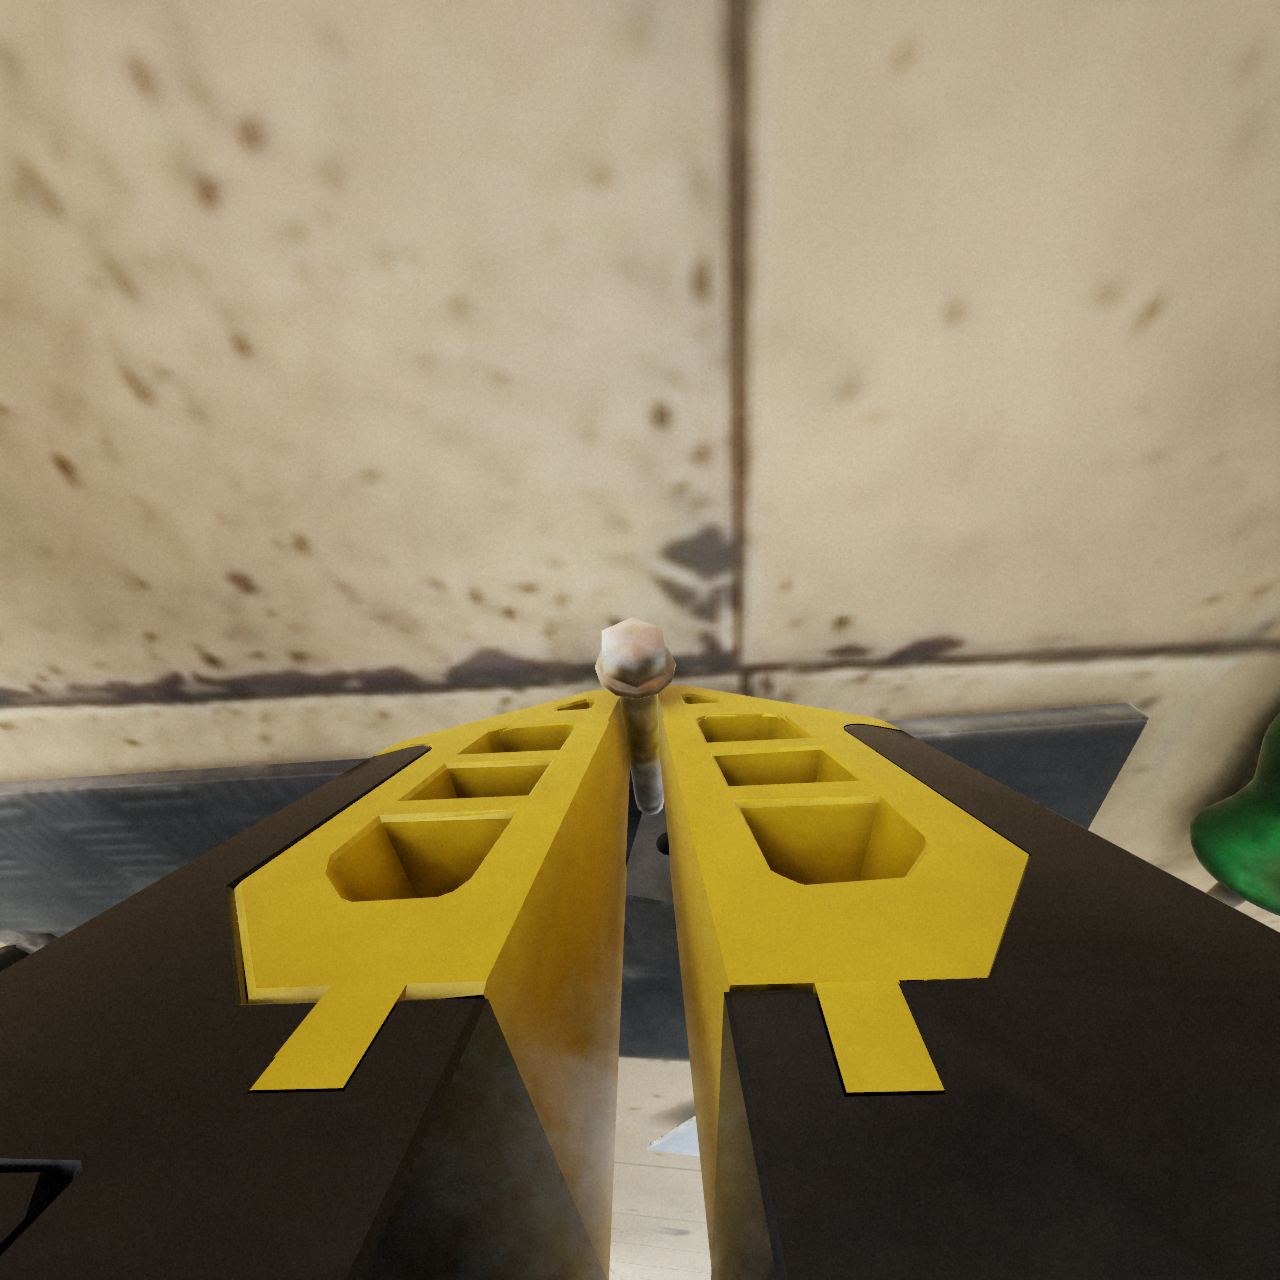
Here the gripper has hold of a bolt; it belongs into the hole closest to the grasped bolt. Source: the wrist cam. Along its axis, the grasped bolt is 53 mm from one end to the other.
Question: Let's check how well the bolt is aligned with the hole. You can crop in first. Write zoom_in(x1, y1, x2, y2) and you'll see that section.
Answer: zoom_in(480, 630, 780, 930)
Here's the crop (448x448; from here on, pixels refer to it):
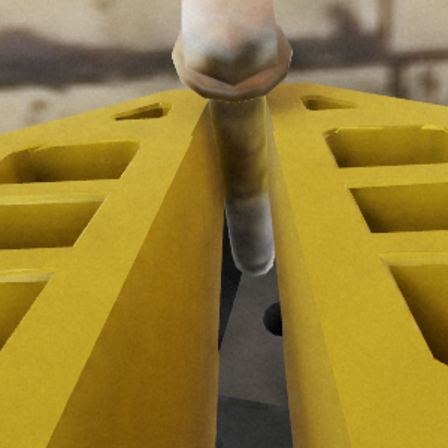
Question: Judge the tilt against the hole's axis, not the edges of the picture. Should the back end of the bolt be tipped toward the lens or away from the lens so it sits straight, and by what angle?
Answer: Away from the lens, 16.2°
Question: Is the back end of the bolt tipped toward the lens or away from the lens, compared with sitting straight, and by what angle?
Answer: Toward the lens, 16.2°
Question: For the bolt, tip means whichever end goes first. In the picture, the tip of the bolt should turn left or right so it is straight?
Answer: right
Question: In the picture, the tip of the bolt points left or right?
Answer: left
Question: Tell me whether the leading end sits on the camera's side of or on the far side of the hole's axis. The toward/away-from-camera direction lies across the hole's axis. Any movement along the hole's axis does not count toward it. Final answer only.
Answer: Camera's side
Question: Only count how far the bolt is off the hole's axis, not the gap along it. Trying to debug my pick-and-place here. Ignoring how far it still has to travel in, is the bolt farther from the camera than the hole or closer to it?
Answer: Closer
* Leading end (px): (253, 256)
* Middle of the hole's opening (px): (283, 318)
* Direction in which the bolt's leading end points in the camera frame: [0.06, 0.68, 0.73]
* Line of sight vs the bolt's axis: 23.3°
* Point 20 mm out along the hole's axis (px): (265, 238)
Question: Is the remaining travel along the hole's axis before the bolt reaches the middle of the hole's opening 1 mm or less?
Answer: No
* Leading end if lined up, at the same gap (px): (266, 239)
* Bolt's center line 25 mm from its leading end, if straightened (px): (223, 130)
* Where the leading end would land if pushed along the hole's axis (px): (272, 335)
